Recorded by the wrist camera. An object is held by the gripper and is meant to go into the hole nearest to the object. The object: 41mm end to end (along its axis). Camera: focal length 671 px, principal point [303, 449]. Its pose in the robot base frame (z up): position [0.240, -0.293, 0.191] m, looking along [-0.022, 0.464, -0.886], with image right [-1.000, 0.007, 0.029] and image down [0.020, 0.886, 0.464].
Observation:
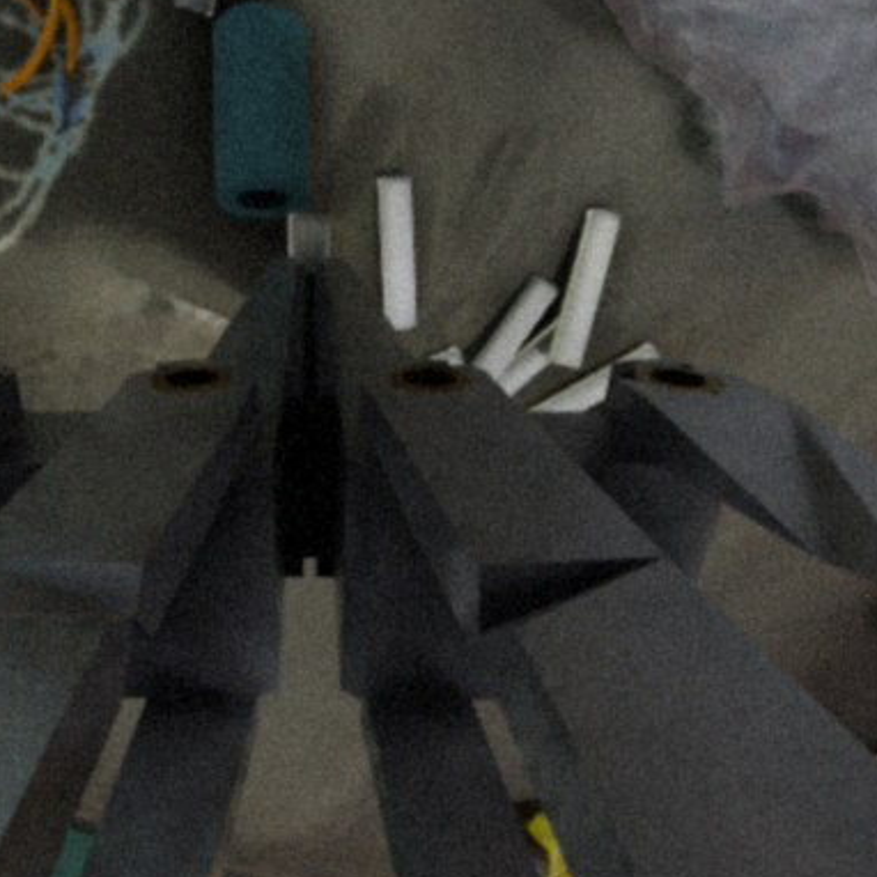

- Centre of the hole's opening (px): [262, 200]
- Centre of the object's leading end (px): [308, 212]
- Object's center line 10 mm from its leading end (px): [309, 266]
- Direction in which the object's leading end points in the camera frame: [-0.01, -0.96, -0.28]
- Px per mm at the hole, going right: 5.1
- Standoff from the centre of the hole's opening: 4 mm
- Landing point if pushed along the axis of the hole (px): [308, 195]

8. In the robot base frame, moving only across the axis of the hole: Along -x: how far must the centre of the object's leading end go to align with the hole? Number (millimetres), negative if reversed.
-9

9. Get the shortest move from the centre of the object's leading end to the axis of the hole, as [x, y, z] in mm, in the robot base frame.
[8.9, 1.1, -1.8]

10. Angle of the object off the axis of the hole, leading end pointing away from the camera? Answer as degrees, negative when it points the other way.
-20

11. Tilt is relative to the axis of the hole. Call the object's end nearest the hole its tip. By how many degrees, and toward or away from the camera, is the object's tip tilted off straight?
20 degrees, toward the camera.

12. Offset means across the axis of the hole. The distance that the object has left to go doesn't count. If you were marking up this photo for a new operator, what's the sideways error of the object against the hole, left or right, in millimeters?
Right, 9 mm

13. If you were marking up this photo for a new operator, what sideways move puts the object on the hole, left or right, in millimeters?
Left, 9 mm

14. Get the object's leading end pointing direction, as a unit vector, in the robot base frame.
[0.00, -0.98, -0.20]

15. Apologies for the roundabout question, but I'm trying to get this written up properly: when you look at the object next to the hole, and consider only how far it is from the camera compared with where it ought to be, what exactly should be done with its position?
Move it farther from the camera
